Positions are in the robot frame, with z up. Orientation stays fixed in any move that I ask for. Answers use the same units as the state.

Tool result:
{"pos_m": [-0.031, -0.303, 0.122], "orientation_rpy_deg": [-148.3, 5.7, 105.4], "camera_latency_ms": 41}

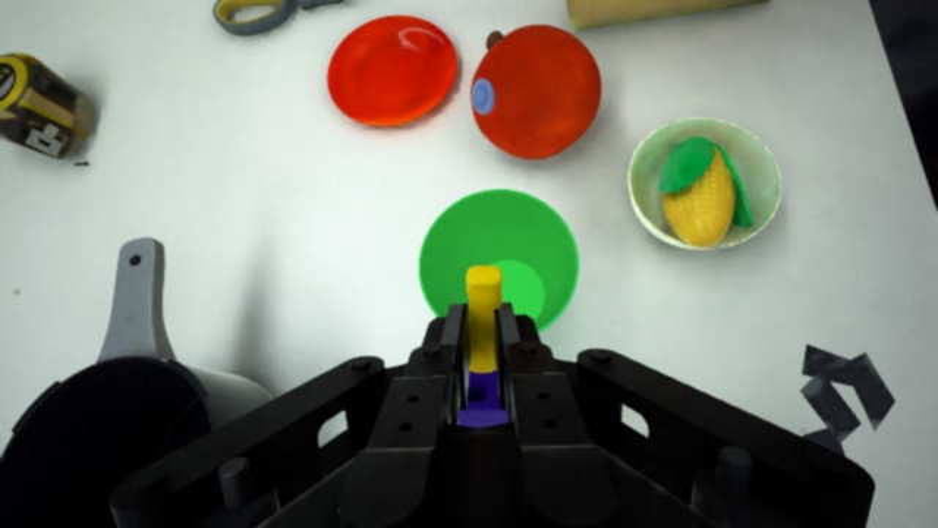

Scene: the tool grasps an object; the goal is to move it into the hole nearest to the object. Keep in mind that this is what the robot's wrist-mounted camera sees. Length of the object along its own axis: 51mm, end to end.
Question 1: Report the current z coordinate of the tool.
0.122
